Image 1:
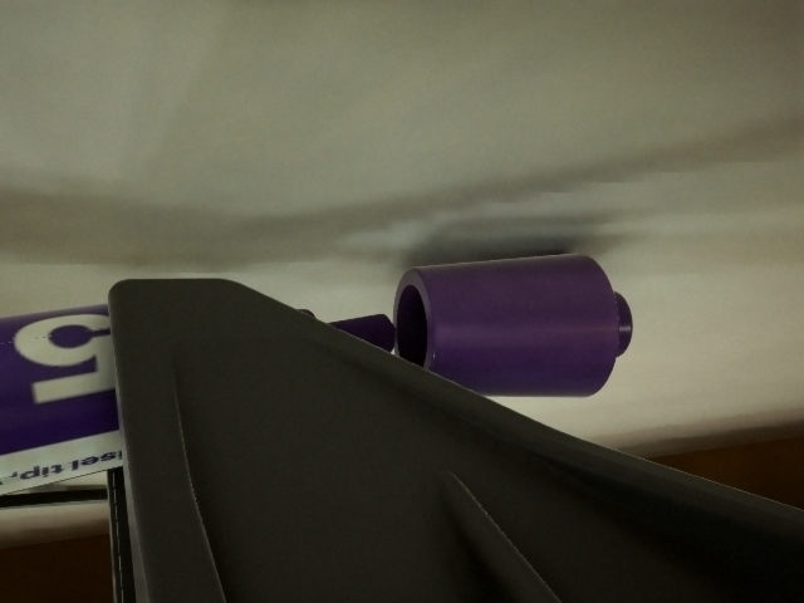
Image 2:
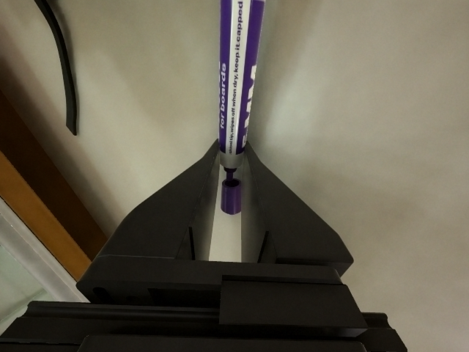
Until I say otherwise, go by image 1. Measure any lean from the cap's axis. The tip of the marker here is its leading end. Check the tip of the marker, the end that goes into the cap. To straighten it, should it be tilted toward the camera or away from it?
Toward the camera
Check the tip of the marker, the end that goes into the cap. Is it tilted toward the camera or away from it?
Away from it
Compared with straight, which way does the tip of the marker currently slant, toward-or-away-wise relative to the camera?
Away from the camera
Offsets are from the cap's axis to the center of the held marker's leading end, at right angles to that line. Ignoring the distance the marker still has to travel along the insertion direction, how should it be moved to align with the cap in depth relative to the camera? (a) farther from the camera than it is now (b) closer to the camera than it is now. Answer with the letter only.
b
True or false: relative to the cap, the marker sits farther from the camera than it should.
True
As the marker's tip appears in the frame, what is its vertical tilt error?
Tip tilted up
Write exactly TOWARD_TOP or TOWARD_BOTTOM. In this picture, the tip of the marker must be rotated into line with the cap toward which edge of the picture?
TOWARD_BOTTOM
